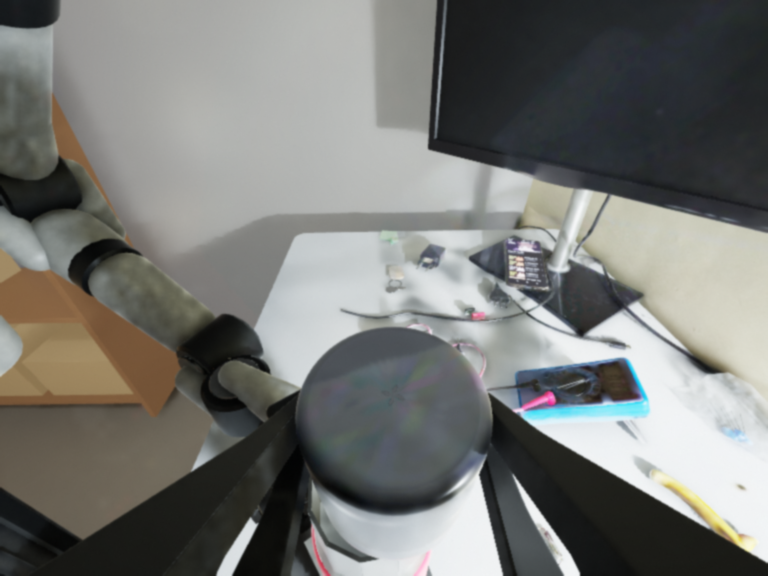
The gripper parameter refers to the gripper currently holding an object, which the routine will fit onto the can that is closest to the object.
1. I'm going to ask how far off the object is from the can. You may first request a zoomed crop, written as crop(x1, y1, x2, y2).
crop(240, 246, 570, 576)
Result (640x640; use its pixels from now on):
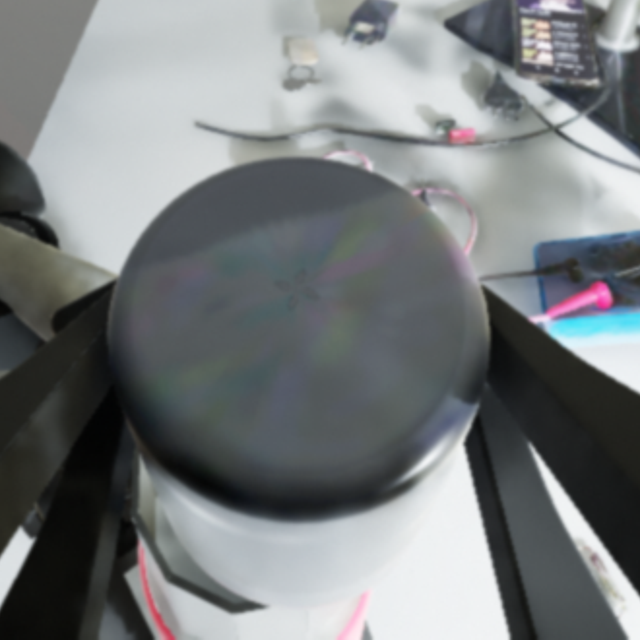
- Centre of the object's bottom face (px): (296, 428)
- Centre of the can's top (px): (254, 456)
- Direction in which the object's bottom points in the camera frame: [0.02, 0.74, 0.67]
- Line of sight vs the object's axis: 19°
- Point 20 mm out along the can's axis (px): (250, 403)
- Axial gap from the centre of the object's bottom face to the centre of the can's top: 5.4 mm
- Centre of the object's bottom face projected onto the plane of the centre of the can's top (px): (296, 441)
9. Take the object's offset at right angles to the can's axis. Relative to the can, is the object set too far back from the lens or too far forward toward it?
Too far back from the lens, 2.4 mm.
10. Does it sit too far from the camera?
Yes.
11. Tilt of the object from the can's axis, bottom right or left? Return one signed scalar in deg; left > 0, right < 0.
0
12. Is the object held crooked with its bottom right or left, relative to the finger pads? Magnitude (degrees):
1° left
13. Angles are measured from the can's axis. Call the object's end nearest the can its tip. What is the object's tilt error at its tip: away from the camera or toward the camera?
The tip is off by 6° away from the camera.
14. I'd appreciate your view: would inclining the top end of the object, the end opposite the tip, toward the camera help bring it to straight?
No
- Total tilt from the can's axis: 6°
